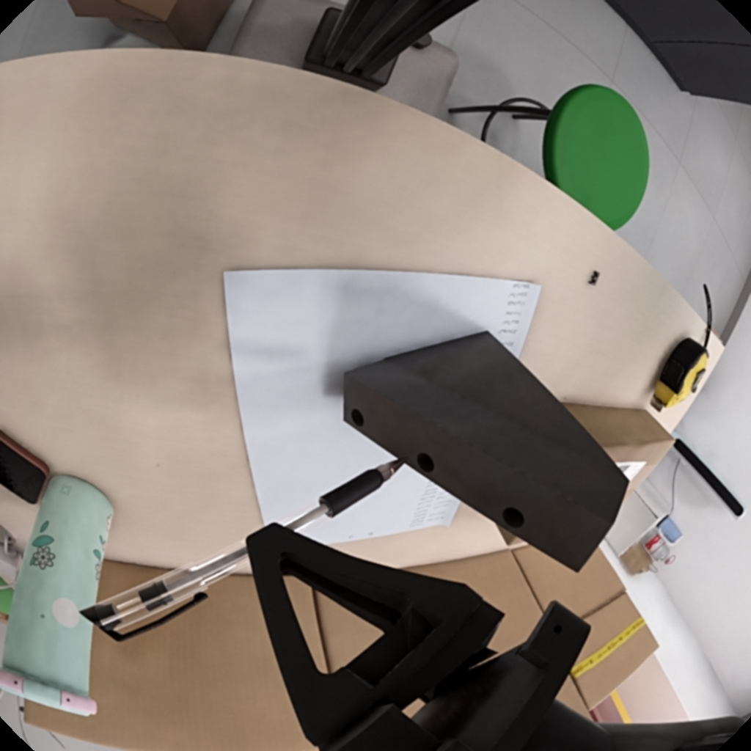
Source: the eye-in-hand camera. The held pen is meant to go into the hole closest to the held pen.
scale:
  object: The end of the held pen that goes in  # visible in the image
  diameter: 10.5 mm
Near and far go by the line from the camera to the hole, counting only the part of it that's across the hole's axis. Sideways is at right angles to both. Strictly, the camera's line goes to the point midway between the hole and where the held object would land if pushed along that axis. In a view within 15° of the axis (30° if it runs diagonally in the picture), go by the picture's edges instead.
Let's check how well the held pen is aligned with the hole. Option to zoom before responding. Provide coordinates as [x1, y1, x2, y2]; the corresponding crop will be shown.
[350, 410, 460, 520]
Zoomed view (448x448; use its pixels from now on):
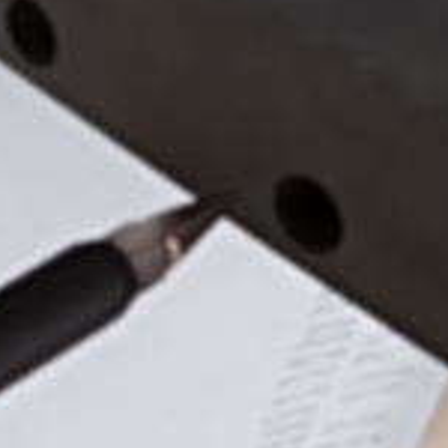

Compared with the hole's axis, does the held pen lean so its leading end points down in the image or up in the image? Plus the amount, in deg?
1° up

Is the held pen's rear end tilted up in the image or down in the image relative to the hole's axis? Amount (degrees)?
1° down

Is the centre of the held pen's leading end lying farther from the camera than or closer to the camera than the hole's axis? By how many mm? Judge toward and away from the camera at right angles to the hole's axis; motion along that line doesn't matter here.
0.3 mm farther

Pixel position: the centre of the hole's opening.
[308, 215]

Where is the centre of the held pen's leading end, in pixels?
[238, 191]

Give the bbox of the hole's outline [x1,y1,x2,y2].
[273, 173, 343, 255]

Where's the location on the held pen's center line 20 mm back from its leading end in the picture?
[125, 263]

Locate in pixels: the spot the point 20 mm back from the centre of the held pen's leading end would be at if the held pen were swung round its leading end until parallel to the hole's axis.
[123, 261]

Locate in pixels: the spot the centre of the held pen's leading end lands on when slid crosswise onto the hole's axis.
[271, 239]
